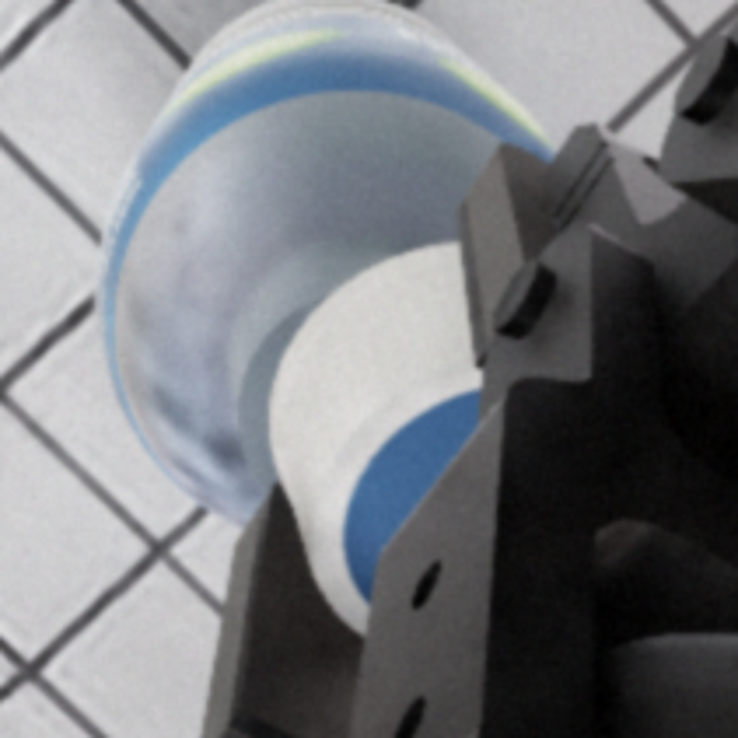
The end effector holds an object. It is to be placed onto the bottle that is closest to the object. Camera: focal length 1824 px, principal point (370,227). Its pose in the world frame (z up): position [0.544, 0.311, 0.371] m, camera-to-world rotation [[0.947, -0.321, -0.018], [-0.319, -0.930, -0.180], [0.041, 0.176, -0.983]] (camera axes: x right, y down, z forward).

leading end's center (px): (448,402)
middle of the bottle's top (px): (365,415)
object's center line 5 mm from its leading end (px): (462,434)
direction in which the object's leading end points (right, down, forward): [-0.20, -0.45, 0.87]
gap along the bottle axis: 20.9 mm
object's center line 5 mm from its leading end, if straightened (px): (453,418)
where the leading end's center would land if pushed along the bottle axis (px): (430,344)
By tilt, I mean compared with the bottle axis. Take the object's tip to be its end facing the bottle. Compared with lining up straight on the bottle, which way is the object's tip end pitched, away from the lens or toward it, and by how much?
Toward the lens, 18°
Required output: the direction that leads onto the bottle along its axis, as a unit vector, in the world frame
[0.00, 0.00, -1.00]
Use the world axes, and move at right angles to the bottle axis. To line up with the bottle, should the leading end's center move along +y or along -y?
-y
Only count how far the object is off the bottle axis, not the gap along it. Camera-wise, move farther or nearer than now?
Farther
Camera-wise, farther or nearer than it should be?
Nearer
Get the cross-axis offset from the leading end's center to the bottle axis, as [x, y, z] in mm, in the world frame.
[-8.2, -4.6, 0.0]
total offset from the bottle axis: 9.4 mm
